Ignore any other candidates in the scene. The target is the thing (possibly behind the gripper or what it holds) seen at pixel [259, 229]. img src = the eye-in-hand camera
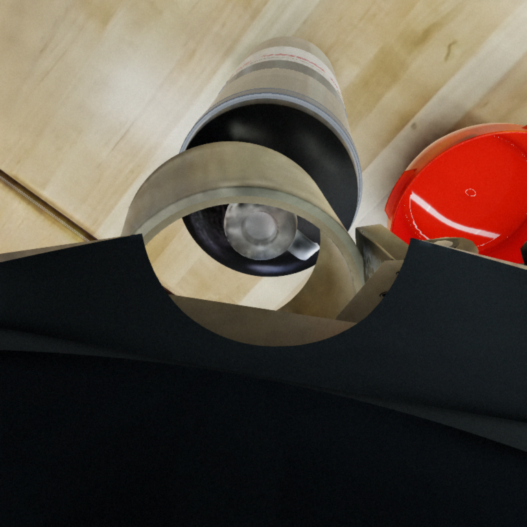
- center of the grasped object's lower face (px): [230, 243]
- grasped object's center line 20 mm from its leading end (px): [234, 270]
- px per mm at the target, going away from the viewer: 2.8
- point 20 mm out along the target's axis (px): [254, 255]
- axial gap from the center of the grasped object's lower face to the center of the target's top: 10.9 mm
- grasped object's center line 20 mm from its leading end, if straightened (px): [221, 273]
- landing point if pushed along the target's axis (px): [234, 230]
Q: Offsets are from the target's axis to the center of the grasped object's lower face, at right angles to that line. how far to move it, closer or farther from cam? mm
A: closer, 2.7 mm
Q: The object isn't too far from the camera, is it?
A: Yes, it is.
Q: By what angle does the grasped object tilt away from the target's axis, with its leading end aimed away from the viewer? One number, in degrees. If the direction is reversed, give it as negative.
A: 4
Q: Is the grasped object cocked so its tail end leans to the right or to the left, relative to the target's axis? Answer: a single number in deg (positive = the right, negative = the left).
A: 10
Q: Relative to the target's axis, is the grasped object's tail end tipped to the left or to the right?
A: right
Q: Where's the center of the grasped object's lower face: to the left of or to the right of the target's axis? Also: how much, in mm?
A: 7.9 mm left
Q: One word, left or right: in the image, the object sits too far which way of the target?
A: left
